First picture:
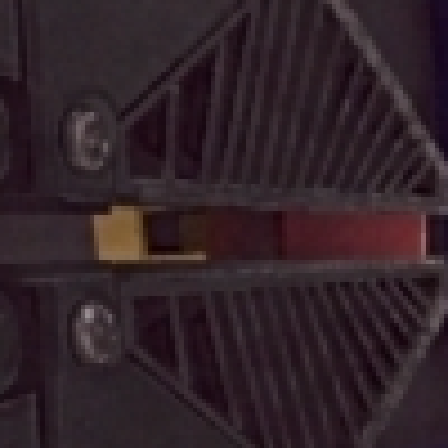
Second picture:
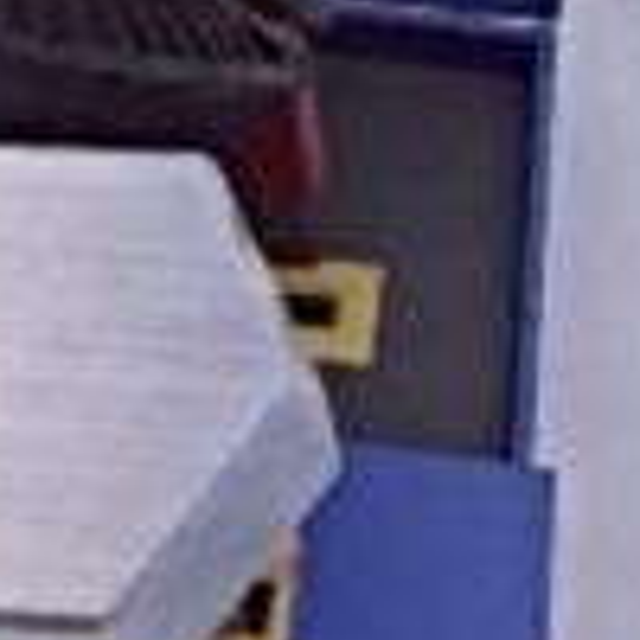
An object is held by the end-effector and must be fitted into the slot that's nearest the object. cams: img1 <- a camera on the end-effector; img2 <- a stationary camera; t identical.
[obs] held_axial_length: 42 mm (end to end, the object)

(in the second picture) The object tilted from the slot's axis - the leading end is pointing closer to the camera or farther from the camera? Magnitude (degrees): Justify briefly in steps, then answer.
If it were straight, the object would be seen about 33° from end-on
It's seen about 38° from end-on
Its tail end leans 38 - 33 = 5° farther from the camera, so its leading end points closer to the camera
So: closer, 5 deg

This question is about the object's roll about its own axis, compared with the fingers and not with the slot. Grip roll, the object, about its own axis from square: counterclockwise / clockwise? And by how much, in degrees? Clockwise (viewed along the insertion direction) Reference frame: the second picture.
clockwise, 1 deg

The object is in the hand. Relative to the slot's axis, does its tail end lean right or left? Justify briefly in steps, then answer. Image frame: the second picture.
Leading end at (281, 257)
20 mm back along its center line: (260, 165)
If it were straight, that would be at (275, 173)
The difference has a component of 14.7 px left
At about 7.57 px/mm, that's 14.7 / 7.57 = 1.9 mm
Its tail end leans asin(1.9 / 20) = 5° that way, so its leading end points right
So: left

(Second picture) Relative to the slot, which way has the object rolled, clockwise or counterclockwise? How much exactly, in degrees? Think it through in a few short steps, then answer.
Across its leading end, its midline runs from (244, 252) to (319, 261)
Matched to the slot, that would run from (244, 255) to (319, 259)
So it's rolled about 5° clockwise
So: clockwise, 5 deg

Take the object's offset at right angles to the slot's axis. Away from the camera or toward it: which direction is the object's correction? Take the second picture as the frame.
Toward the camera.

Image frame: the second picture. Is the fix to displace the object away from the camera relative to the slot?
No

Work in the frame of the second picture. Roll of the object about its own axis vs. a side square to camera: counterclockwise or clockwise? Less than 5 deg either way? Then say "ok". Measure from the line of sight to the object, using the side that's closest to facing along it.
clockwise
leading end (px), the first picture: (228, 233)
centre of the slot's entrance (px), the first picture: (199, 231)
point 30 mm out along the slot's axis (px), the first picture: (308, 246)
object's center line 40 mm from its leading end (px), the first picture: (348, 236)
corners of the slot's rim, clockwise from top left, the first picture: (138, 205), (252, 199), (258, 257), (144, 266)
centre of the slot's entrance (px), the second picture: (294, 304)
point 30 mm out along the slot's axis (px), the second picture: (287, 189)
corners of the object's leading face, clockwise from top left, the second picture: (248, 240), (322, 250), (315, 273), (241, 264)
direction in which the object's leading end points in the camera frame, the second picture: [0.04, 0.48, 0.87]
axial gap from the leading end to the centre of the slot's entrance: 12.4 mm
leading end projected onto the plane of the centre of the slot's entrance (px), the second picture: (285, 300)
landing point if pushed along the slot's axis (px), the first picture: (186, 228)

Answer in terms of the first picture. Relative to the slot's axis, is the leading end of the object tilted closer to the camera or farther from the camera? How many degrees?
farther, 7 deg

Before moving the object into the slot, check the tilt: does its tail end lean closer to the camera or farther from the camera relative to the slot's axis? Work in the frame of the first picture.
closer
